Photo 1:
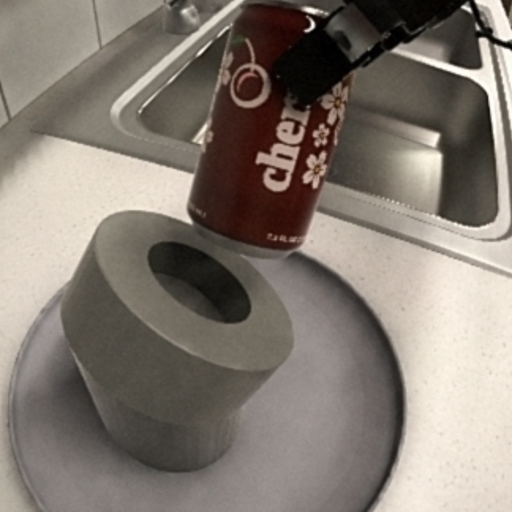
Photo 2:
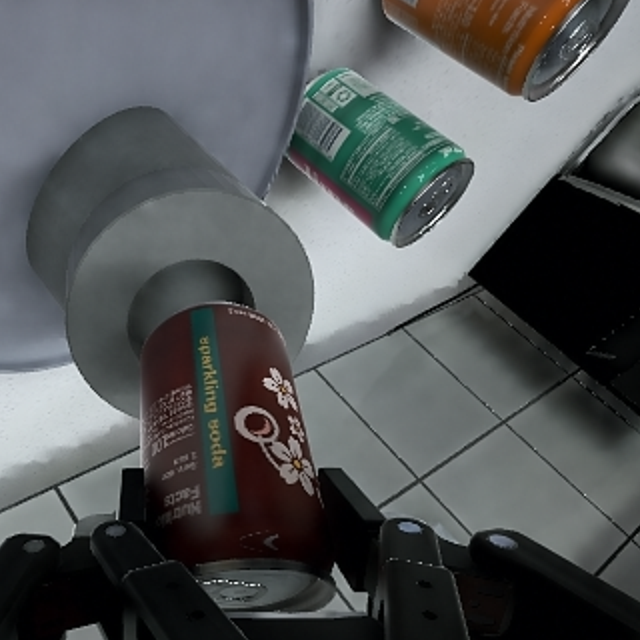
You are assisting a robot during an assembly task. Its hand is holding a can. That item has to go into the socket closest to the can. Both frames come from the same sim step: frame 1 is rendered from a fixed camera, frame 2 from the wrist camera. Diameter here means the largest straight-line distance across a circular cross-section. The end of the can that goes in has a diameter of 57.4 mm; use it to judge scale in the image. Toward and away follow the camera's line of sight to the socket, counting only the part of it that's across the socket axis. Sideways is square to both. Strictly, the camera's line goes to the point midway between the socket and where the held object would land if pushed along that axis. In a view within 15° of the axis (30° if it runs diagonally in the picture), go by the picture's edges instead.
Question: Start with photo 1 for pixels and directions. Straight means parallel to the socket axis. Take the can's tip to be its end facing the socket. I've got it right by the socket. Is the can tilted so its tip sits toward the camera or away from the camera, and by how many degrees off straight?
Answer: Tip toward the camera, 5°
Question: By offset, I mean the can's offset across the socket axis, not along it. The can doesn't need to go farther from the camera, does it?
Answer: Yes, it does.
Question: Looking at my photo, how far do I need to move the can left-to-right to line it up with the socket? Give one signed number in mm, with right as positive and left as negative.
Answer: -4.8 mm
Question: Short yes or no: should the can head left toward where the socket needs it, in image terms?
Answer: Yes
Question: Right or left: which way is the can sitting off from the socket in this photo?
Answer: right
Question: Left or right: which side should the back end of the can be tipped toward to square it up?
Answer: Right
